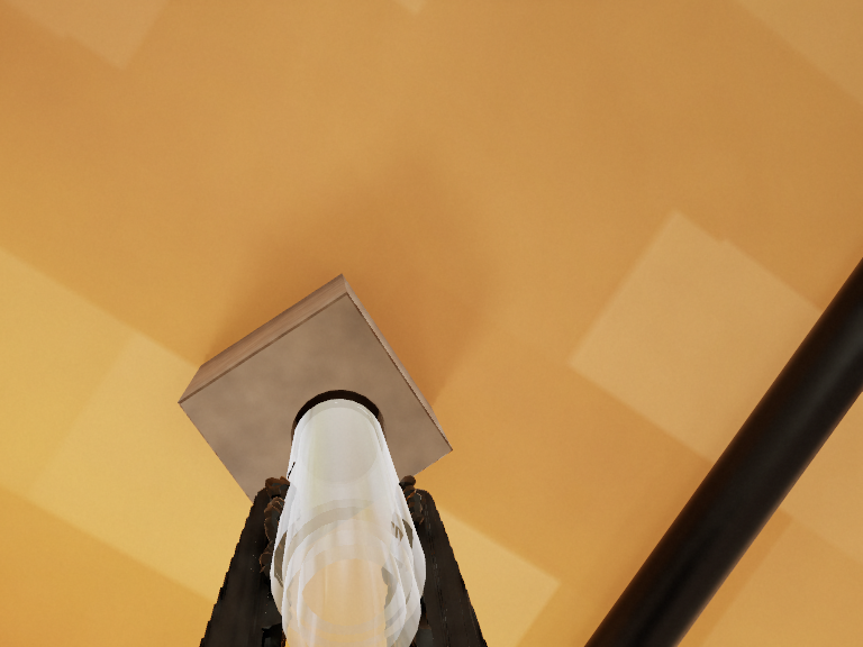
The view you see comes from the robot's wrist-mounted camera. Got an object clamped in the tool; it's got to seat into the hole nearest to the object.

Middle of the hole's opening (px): (339, 436)
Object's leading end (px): (338, 442)
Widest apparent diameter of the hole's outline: 97 px
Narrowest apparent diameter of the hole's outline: 92 px
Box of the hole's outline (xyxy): [290, 389, 386, 482]
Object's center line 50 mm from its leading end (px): (345, 523)
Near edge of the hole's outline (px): (335, 389)
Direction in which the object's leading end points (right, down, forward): [-0.13, -0.07, 0.99]
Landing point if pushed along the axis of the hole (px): (335, 408)

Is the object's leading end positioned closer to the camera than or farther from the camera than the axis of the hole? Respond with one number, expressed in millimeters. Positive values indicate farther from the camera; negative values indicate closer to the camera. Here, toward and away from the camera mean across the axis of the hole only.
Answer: -6.3

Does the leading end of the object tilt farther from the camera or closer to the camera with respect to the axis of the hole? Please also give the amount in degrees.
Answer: Farther, 5°

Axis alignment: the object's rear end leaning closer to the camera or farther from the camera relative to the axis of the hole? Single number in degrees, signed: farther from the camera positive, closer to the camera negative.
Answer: -5
